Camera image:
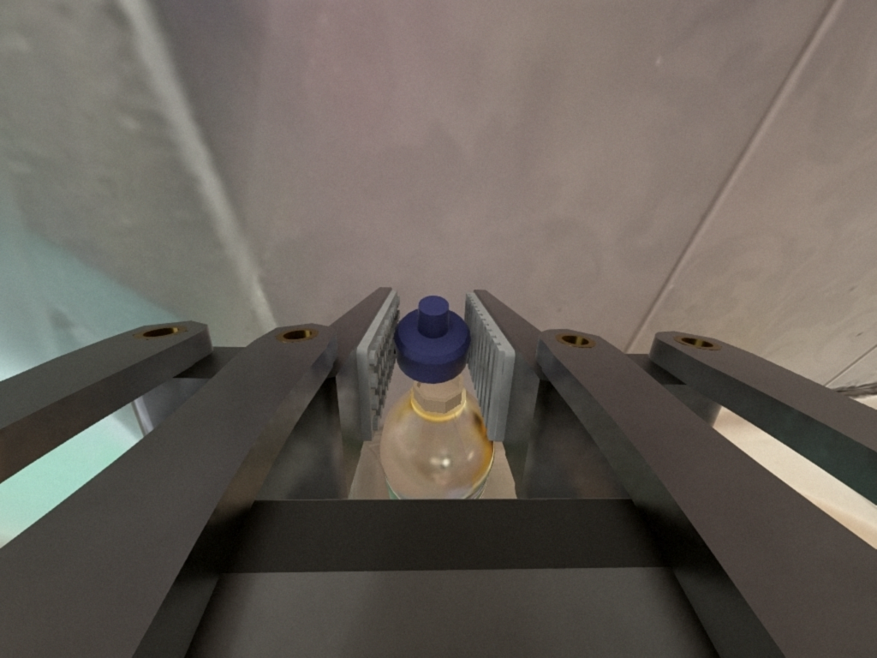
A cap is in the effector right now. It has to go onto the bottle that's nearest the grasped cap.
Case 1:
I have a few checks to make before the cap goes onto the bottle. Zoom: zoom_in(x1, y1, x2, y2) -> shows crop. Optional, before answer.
zoom_in(350, 250, 550, 450)
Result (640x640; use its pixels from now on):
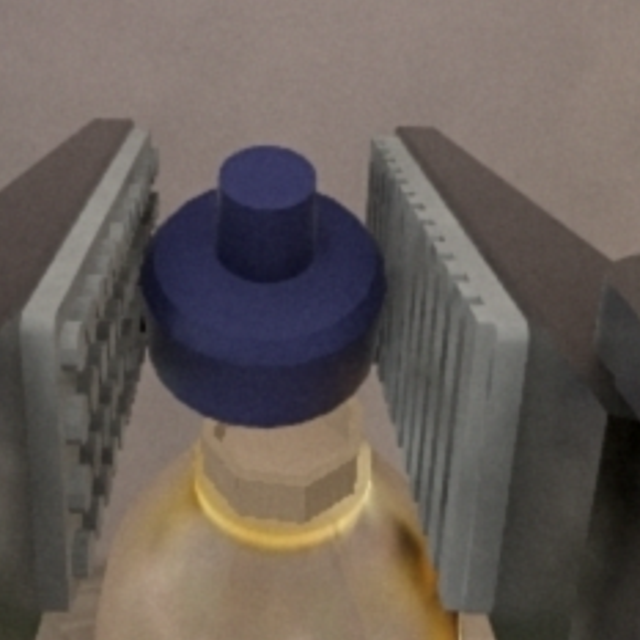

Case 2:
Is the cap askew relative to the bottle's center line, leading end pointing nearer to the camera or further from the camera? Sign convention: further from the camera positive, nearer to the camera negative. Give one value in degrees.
7

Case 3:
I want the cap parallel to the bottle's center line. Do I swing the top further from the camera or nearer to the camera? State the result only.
Further

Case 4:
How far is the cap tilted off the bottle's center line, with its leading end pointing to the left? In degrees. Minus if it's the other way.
1

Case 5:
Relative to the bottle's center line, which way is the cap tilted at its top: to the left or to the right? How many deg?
Right, 1°

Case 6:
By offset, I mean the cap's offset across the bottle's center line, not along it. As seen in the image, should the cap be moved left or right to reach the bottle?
Right

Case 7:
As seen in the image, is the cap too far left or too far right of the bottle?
Too far left
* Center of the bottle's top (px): (284, 420)
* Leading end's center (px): (262, 331)
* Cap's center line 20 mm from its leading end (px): (267, 192)
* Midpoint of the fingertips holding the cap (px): (263, 228)
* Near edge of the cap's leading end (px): (259, 429)
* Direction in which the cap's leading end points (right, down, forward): [-0.04, 0.70, 0.71]
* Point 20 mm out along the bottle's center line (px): (287, 292)
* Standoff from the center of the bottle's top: 15 mm
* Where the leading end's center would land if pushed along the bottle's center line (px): (262, 423)
